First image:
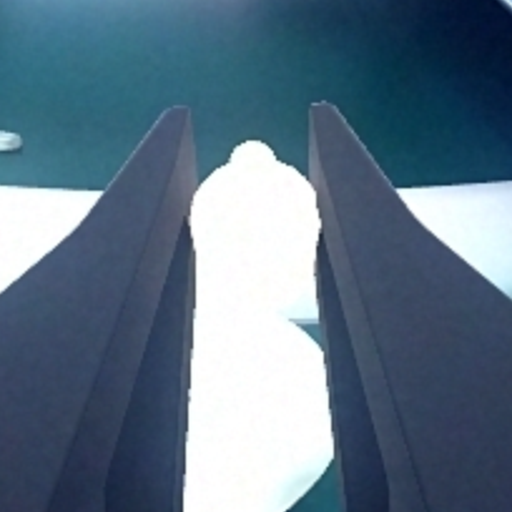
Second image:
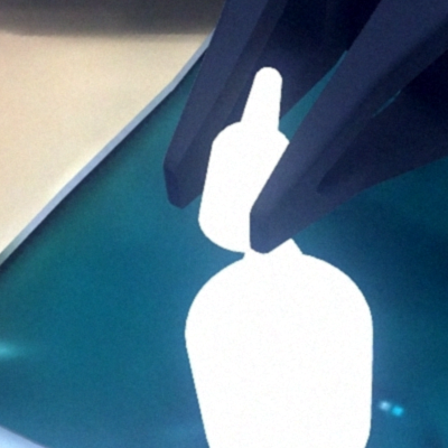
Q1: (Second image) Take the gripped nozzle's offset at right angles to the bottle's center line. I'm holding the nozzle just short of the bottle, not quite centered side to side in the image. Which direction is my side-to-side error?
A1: Leftward.
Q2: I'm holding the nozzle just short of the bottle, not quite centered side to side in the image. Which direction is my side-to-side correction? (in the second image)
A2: Rightward.
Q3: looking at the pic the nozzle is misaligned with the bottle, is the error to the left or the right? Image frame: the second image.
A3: to the left
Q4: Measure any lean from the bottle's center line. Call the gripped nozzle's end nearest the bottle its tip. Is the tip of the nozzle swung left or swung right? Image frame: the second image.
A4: It's swung left.
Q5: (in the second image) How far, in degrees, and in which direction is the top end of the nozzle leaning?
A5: 13.9° to the right
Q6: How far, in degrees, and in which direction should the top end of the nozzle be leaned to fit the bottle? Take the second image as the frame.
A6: 13.9° to the left
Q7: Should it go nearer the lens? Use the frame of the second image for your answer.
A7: No
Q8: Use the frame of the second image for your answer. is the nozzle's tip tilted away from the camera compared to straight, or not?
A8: no
